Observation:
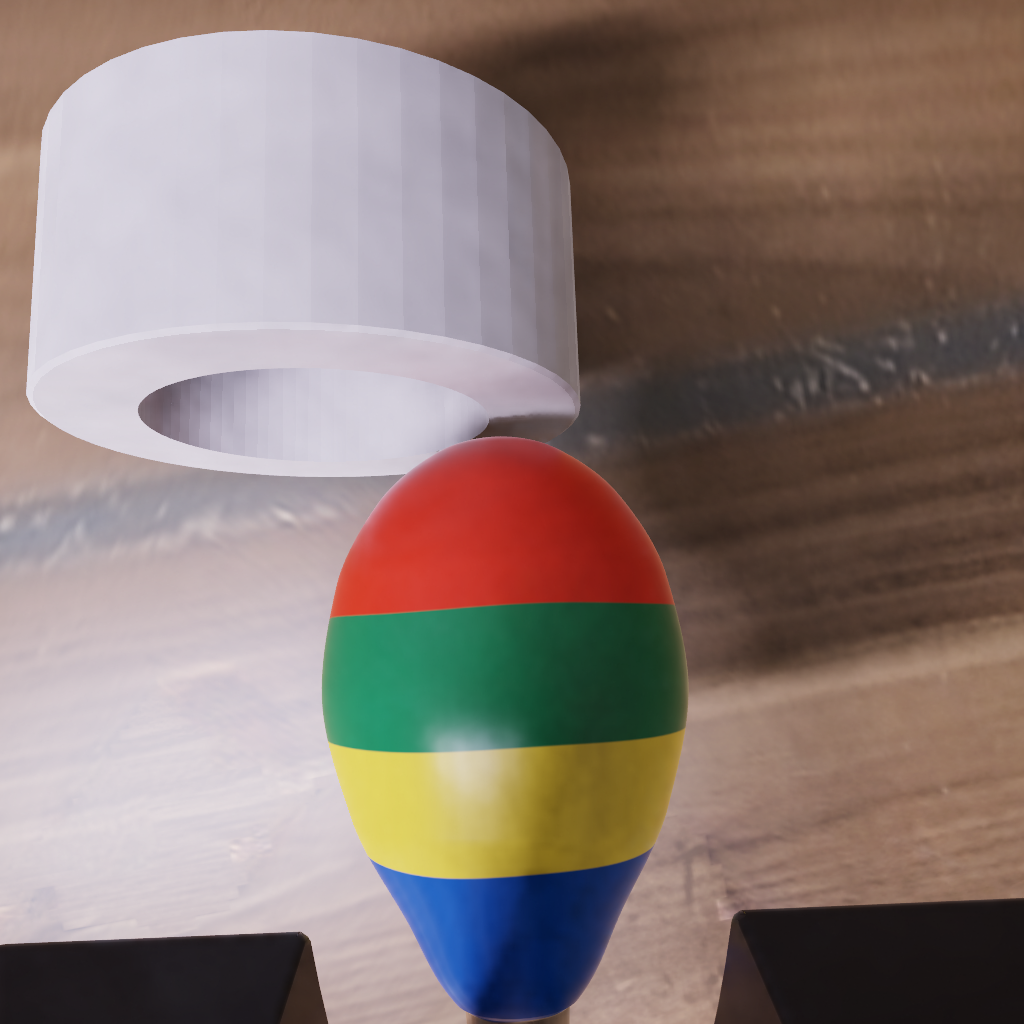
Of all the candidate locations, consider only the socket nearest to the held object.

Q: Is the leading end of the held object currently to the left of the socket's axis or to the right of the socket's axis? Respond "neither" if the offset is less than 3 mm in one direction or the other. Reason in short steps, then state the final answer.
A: Leading end at (495, 440), socket at (320, 423)
Gap along the axis ≈ 3.7 mm
Pushed straight in, it lands at (495, 418)
Its miss has a component of 174.9 px to the right
Scale that way ≈ 6.04 px/mm
Offset = 174.9 / 6.04 = 29.0 mm
Answer: right
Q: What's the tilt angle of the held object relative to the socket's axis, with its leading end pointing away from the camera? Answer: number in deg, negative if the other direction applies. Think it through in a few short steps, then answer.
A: Leading end at (495, 440)
50 mm back along its center line: (508, 749)
If it were straight, that would be at (505, 749)
The difference has a component of 0.2 px nearer to the camera
At about 0.85 px/mm, that's 0.2 / 0.85 = 0.2 mm
Its rear end leans asin(0.2 / 50) = 0° that way
Answer: 0
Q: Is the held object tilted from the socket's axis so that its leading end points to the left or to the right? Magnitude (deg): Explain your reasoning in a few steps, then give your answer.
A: Leading end at (495, 440)
50 mm back along its center line: (508, 749)
If it were straight, that would be at (505, 749)
The difference has a component of 3.4 px to the right
At about 6.34 px/mm, that's 3.4 / 6.34 = 0.5 mm
Its rear end leans asin(0.5 / 50) = 1° that way, so its leading end points to the left
Answer: 1° left
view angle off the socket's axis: 75°
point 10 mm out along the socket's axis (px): (320, 482)
